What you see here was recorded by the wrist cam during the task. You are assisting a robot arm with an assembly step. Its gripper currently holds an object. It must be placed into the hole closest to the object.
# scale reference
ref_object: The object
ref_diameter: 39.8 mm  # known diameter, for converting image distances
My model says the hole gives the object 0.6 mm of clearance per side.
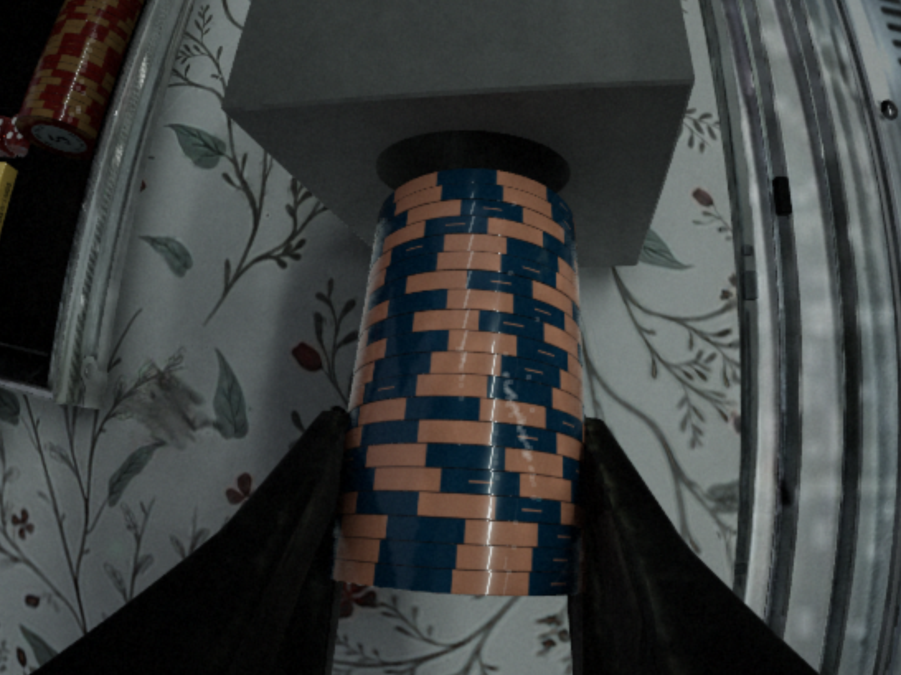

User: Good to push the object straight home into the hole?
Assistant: No. Swing the object's back end 16 degrees away from the camera, pivoting on its leading end. Shift the object 1 mm left and 1 mm away from the camera. Then guide it straight in.
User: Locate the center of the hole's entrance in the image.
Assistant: (472, 175)
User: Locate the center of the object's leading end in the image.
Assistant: (476, 231)
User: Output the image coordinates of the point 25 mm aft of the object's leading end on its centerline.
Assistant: (470, 346)
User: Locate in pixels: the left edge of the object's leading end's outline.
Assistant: (378, 225)
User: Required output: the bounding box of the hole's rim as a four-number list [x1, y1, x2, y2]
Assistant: [375, 130, 570, 209]
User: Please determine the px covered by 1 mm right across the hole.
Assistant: 4.8
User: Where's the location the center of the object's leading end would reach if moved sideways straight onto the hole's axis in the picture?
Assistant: (470, 232)
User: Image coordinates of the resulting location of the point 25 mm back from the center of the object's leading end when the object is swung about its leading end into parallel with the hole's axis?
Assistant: (471, 355)
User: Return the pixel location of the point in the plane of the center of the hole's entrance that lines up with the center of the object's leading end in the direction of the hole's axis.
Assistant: (478, 174)
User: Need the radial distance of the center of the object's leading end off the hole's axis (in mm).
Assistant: 2
